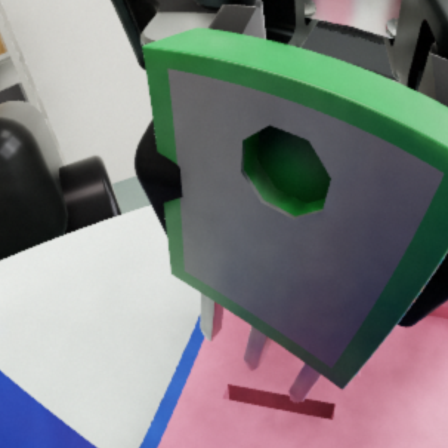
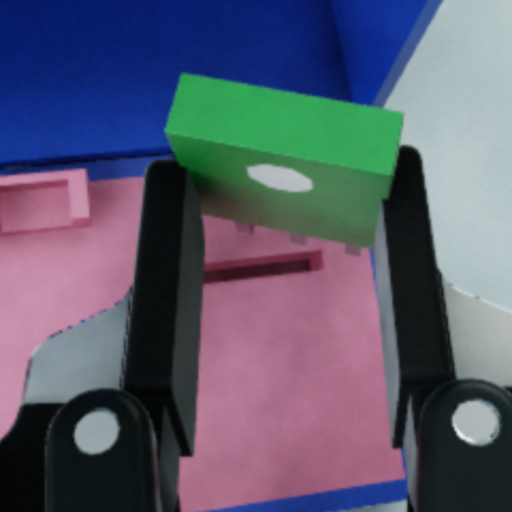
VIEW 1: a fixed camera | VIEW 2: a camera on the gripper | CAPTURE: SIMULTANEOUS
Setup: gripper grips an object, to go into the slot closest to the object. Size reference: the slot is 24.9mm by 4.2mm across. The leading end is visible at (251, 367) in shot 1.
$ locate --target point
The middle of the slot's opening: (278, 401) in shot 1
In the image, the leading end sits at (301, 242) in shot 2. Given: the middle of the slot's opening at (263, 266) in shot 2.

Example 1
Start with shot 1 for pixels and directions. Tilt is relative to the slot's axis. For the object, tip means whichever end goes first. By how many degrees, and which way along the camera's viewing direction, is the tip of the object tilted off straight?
12° away from the camera
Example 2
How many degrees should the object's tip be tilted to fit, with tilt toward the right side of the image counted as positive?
10°
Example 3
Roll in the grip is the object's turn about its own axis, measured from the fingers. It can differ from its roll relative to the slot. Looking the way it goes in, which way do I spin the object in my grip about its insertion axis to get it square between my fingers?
Counterclockwise
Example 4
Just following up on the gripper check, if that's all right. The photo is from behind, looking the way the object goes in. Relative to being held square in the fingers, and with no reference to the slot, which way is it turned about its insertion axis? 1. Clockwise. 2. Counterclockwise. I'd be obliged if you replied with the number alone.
1
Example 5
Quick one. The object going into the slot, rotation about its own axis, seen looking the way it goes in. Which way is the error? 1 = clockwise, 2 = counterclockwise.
1
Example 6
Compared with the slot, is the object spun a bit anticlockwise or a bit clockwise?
clockwise
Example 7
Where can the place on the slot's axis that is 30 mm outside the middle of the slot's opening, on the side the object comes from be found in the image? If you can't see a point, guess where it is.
(283, 295)
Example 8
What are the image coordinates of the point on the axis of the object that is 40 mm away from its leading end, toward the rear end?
(296, 195)
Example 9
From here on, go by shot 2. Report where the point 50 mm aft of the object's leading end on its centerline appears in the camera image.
(285, 134)
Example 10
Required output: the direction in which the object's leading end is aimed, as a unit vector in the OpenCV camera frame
[0.08, 0.35, 0.93]
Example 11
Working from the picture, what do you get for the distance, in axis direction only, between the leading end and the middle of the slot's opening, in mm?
13.1 mm
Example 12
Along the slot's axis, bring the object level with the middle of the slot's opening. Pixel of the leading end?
(288, 252)
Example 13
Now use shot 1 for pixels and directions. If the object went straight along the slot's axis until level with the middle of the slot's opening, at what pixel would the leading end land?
(252, 405)
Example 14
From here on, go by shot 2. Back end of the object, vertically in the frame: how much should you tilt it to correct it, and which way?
8°, down
